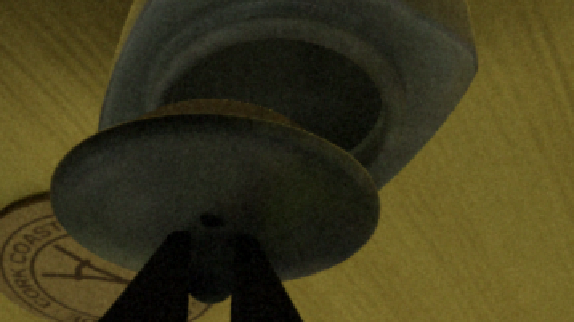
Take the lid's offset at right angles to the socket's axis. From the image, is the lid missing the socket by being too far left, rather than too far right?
Yes

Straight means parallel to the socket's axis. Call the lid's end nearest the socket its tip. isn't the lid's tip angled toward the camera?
yes

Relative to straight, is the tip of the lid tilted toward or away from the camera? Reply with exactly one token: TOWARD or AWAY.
TOWARD

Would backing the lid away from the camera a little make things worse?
Yes
